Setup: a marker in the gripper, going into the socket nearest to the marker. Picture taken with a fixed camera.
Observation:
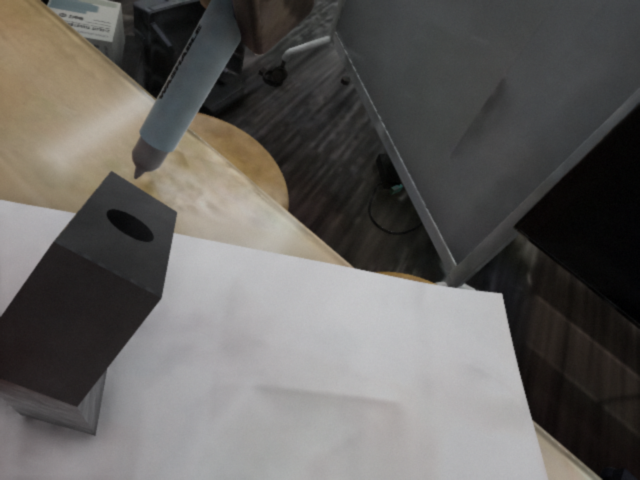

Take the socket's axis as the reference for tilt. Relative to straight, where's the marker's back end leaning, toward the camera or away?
It's leaning toward the camera.
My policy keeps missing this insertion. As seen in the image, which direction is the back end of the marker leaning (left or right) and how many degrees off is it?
Left, 4.0 degrees
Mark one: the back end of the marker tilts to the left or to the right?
left
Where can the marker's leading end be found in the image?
(135, 178)
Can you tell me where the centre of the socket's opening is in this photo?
(130, 225)
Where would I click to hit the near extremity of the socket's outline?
(125, 234)
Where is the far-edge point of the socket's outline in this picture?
(135, 217)
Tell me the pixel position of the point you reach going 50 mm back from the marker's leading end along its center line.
(221, 30)
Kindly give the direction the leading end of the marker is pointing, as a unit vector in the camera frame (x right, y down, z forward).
[-0.61, 0.68, 0.42]
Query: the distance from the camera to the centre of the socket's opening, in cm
14.6 cm
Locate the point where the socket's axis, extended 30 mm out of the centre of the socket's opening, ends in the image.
(187, 148)
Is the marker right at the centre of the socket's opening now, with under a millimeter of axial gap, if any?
no
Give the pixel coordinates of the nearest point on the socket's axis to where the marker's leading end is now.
(155, 191)
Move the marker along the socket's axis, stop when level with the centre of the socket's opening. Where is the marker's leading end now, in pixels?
(110, 213)
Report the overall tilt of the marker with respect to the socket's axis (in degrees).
15.4°
